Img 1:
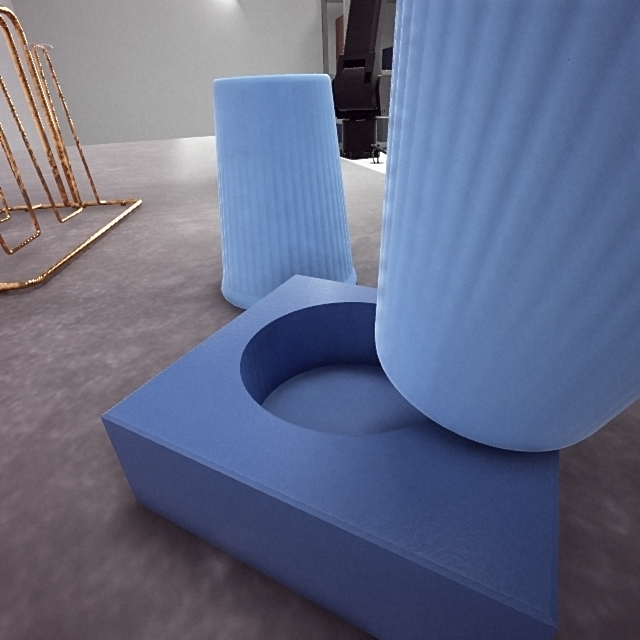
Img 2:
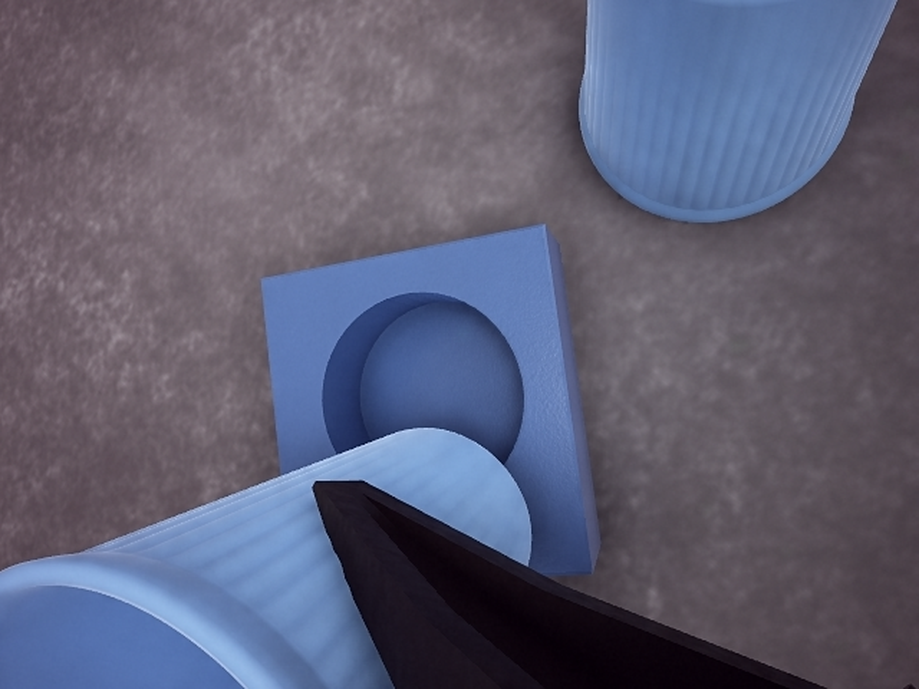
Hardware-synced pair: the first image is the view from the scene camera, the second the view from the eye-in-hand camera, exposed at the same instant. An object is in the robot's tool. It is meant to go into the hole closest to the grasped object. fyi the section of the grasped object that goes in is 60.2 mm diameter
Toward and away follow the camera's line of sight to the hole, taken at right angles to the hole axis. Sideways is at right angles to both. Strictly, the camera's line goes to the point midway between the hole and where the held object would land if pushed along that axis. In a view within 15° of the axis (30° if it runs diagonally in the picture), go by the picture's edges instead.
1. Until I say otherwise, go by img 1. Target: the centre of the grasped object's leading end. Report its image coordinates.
(483, 355)
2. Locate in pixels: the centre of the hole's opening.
(350, 352)
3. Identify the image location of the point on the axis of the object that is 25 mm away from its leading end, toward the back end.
(523, 271)
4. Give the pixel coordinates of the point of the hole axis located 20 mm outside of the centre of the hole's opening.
(350, 289)
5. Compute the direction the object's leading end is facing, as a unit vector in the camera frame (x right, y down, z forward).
[-0.07, 0.75, 0.65]
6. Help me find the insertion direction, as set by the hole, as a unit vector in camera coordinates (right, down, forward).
[0.04, 0.87, 0.50]
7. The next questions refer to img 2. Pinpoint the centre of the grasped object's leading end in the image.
(437, 521)
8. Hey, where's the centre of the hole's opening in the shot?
(418, 398)
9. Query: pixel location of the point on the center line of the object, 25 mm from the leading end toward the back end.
(397, 563)
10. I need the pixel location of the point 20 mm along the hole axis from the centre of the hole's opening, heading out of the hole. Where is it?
(392, 401)
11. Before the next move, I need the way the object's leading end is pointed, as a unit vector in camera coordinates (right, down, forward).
[0.36, -0.16, 0.92]
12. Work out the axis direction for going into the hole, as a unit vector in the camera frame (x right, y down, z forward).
[0.28, 0.04, 0.96]
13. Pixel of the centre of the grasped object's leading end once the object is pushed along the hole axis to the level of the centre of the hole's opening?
(444, 515)
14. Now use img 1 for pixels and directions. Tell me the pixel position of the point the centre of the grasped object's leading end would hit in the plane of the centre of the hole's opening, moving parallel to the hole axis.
(479, 375)
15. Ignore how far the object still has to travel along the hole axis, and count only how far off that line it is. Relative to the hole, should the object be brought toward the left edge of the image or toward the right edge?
It should be brought toward the left edge.
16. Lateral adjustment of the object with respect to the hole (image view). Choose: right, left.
Left
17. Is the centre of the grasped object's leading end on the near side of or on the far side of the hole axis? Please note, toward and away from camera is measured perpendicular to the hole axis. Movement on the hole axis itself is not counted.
Near side
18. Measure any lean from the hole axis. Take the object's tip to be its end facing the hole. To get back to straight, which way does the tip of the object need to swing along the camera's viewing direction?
Toward the camera
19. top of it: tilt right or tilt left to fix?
left
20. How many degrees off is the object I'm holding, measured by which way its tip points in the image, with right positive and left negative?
-8.8°
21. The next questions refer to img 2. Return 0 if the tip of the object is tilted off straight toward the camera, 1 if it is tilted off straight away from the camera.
0
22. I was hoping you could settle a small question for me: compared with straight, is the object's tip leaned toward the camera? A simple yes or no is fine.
Yes
